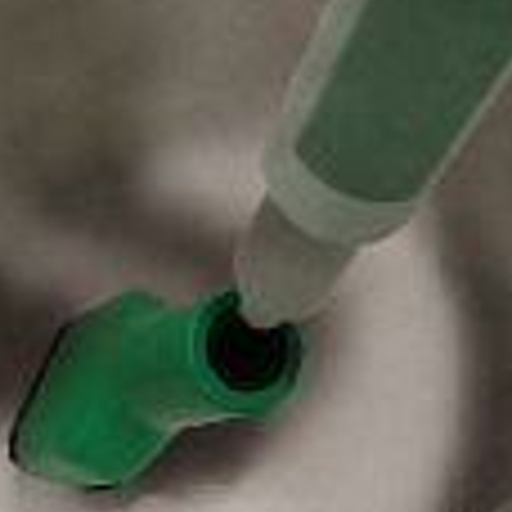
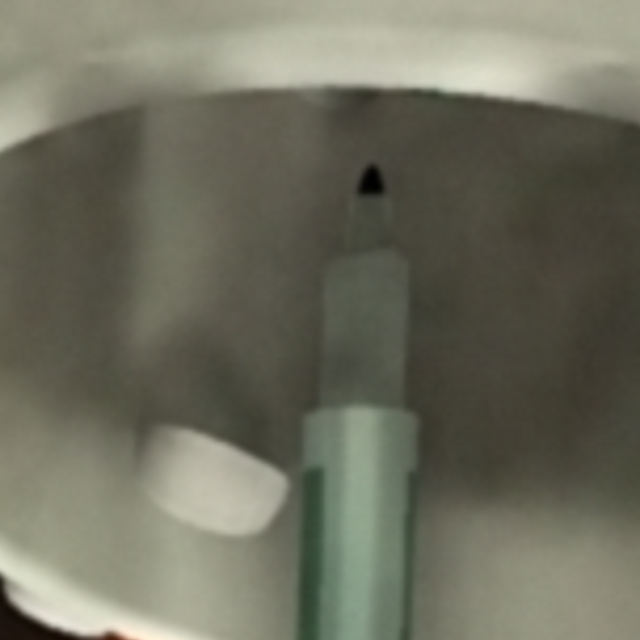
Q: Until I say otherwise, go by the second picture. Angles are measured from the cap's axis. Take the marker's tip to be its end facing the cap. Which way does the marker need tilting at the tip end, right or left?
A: Right
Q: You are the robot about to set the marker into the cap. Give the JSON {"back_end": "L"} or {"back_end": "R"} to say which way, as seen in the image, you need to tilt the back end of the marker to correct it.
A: {"back_end": "L"}
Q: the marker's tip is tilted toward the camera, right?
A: no
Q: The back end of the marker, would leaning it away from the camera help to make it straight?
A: Yes
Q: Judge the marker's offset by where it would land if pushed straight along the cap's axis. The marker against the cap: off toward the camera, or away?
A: toward the camera
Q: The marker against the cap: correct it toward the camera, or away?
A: away
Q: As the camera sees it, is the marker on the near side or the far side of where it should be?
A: the near side
